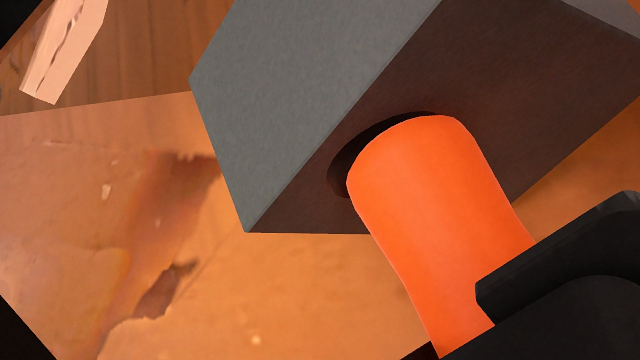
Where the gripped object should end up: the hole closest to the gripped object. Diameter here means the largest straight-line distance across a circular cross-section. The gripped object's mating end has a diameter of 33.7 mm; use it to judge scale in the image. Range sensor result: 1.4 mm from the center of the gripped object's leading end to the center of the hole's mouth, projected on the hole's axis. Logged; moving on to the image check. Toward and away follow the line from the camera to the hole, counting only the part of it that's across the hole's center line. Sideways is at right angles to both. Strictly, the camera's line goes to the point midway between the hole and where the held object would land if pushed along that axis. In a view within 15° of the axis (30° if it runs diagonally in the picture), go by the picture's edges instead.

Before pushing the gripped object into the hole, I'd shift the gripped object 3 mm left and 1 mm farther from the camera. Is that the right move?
Yes. It's already straight, so go ahead.
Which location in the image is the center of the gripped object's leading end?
[402, 154]
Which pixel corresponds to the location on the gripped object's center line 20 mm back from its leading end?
[439, 217]
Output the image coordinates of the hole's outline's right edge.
[449, 124]
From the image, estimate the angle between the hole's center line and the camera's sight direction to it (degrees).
61
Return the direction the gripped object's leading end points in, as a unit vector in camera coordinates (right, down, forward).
[-0.38, -0.77, 0.52]
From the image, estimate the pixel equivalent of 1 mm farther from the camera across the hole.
1.9
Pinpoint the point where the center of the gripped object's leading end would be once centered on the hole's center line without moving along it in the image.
[391, 162]
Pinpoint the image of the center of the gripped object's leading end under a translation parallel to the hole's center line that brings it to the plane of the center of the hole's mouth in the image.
[399, 150]
